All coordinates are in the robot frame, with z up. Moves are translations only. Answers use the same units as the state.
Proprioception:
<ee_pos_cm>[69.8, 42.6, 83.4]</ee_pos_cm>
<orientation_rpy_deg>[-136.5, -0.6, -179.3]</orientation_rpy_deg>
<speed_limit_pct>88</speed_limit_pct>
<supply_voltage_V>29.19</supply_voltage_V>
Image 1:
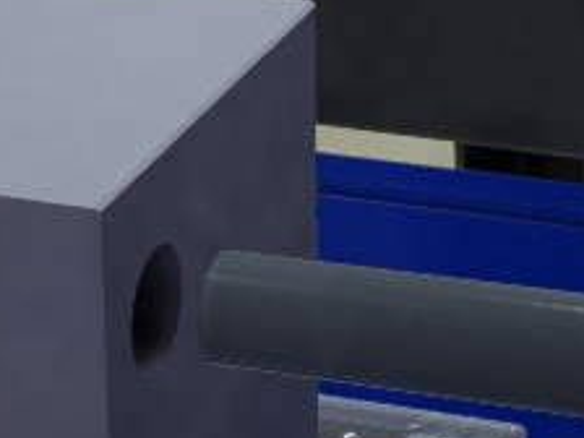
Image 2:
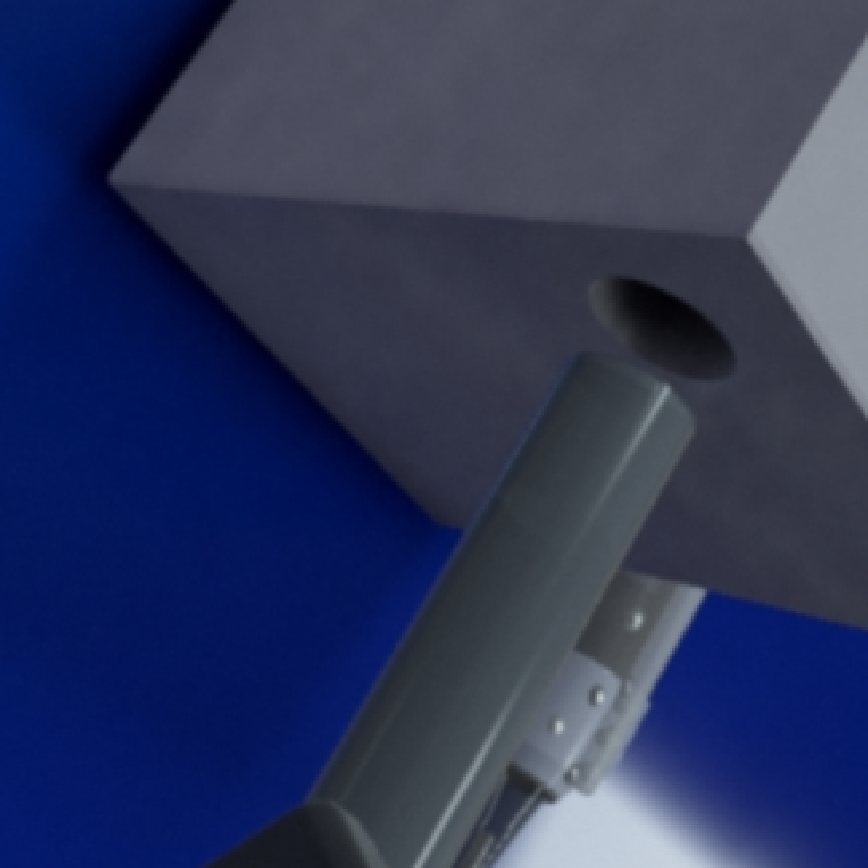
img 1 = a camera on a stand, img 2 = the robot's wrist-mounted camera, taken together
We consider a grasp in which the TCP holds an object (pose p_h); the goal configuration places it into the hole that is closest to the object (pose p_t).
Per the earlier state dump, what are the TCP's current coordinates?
[69.8, 42.6, 83.4]
